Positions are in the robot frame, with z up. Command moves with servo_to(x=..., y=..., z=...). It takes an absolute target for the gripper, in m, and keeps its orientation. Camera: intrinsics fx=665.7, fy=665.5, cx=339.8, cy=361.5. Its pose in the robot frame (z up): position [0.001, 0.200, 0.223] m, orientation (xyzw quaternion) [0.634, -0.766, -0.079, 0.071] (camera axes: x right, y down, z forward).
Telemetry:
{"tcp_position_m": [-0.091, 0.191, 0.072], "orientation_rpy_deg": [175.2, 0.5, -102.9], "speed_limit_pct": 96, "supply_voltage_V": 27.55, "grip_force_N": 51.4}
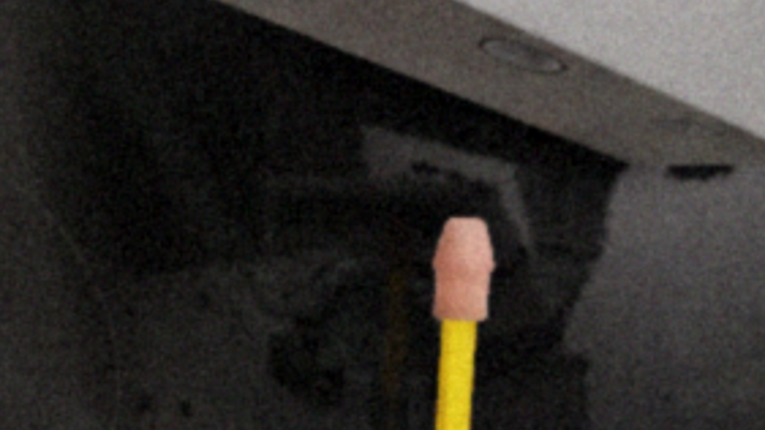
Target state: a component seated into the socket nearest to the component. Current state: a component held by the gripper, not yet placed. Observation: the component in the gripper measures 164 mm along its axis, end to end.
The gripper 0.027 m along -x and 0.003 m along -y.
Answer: servo_to(x=-0.118, y=0.188, z=0.072)
